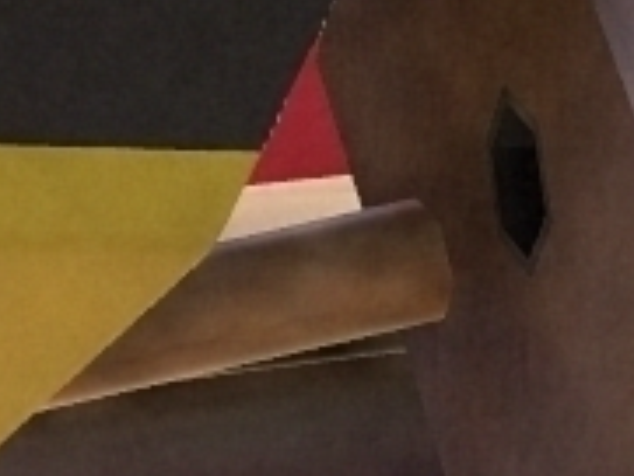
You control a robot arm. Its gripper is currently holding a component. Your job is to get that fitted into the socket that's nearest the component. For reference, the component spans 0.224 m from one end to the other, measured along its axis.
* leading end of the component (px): (430, 258)
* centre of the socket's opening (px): (517, 181)
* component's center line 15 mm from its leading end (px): (205, 309)
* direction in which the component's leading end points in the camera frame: [0.90, -0.27, 0.35]
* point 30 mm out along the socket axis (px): (34, 232)
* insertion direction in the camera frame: [0.93, -0.17, 0.34]
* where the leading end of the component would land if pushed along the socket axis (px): (502, 250)
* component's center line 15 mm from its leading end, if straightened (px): (199, 285)
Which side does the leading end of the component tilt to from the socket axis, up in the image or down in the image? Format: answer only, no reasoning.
up
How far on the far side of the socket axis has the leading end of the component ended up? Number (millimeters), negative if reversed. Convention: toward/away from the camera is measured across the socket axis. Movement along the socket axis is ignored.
4.4
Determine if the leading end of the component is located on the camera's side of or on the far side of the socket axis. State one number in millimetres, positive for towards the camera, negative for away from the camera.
-4.4
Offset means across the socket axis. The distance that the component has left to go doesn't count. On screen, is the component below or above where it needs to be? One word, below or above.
below
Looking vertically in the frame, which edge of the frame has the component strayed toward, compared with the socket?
The bottom edge
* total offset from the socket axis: 6.0 mm
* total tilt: 6.0°
